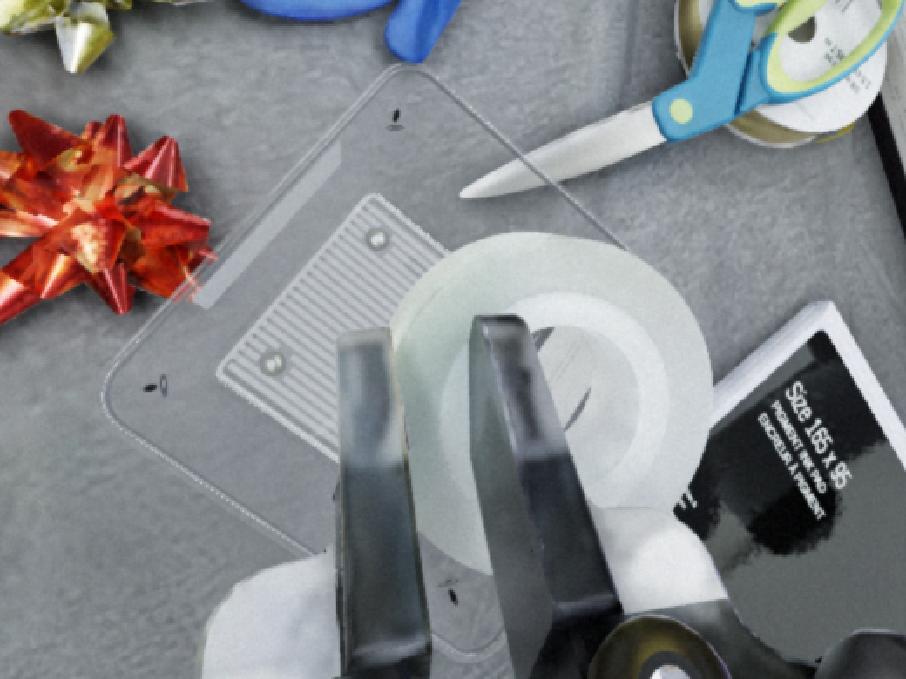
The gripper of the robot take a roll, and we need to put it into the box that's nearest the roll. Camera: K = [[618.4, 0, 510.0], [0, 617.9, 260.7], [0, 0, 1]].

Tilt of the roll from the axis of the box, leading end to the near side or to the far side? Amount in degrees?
4° to the far side

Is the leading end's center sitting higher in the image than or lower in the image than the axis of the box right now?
Lower

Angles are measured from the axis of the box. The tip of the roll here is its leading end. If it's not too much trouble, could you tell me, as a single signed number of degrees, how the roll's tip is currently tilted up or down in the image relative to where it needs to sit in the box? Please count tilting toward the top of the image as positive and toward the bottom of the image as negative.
+13°

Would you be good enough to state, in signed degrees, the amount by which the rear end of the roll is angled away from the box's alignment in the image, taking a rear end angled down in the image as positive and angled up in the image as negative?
+13°

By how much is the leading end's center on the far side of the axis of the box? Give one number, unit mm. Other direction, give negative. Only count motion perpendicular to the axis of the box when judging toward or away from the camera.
7.9

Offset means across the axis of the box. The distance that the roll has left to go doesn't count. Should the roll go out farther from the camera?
No
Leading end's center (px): (524, 378)
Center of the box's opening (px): (444, 348)
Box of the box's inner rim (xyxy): [87, 56, 695, 666]
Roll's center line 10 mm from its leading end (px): (540, 394)
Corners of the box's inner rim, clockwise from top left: (409, 56), (695, 312), (483, 666), (87, 401)
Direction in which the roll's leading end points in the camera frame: [-0.25, -0.09, 0.96]
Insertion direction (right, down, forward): [-0.34, 0.12, 0.93]

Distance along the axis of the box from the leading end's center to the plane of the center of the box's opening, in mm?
Unclear when looking along the axis: roughly 20 to 35 mm. A look from the side would help.
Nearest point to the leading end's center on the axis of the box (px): (484, 350)
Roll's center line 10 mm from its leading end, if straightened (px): (545, 381)
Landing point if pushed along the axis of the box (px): (477, 371)
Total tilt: 13°
